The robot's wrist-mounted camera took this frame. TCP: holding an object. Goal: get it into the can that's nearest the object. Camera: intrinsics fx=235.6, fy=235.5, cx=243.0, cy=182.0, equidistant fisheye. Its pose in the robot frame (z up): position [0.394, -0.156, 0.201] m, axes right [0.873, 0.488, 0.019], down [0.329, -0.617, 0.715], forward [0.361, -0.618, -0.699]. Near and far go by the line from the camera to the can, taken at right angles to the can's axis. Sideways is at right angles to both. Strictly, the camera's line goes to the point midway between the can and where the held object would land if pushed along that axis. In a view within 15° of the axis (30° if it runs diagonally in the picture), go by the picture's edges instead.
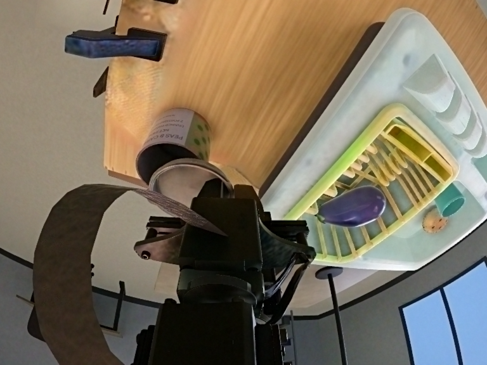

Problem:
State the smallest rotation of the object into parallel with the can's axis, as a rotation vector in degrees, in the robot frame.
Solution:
[1, 1, 0]
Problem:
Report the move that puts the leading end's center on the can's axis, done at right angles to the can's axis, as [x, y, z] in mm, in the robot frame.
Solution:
[-18.6, -12.0, 0.0]
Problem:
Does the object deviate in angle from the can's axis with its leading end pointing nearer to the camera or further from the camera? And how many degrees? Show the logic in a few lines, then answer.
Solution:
If it were straight, the object would be seen about 48° from end-on
It's seen about 47° from end-on
Its tail end leans 48 - 47 = 1° nearer to the camera, so its leading end points further from the camera
=> further, 1°
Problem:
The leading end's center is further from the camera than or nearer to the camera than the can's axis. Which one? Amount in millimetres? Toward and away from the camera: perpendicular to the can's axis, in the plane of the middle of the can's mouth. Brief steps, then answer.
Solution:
Leading end at (192, 187), can at (170, 171)
Gap along the axis ≈ 19.7 mm
Pushed straight in, it lands at (195, 170)
Its miss has a component of 7.6 px nearer to the camera
Scale that way ≈ 0.85 px/mm
Offset = 7.6 / 0.85 = 8.9 mm
=> nearer, 8.9 mm
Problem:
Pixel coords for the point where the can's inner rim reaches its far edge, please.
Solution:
(166, 194)
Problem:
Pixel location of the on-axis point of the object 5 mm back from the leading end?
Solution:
(191, 192)
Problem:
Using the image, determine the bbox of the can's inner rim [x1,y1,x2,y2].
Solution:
[137, 143, 204, 194]
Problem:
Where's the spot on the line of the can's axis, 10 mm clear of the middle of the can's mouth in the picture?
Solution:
(168, 180)
